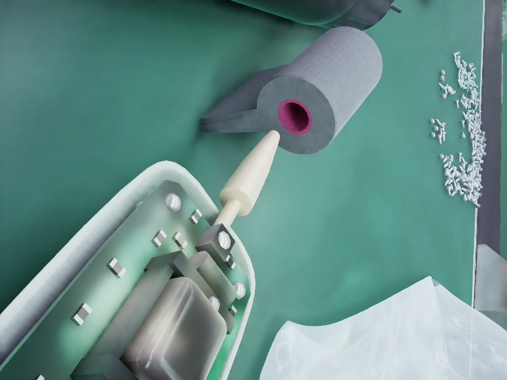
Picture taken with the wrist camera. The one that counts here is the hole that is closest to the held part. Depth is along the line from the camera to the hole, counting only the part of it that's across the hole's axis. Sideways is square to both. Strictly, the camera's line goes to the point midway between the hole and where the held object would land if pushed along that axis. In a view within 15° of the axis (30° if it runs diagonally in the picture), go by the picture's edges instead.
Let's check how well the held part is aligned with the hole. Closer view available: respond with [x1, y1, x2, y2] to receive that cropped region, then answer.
[160, 60, 340, 240]
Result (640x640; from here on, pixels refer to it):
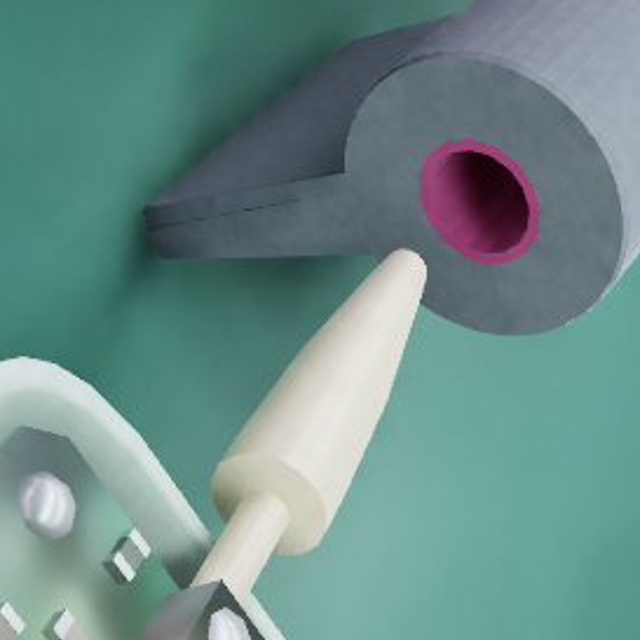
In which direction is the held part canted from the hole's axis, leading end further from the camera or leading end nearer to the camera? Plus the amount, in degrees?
6° further
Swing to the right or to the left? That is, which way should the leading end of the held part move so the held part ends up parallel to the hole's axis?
Right
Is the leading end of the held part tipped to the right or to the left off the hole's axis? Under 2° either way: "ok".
Left
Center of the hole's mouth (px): (478, 202)
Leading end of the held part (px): (406, 268)
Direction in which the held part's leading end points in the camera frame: [0.32, -0.59, 0.74]
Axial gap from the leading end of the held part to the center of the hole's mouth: 9.5 mm
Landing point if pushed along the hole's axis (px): (472, 200)
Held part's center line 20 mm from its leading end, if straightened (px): (238, 441)
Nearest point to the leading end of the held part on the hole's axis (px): (413, 270)
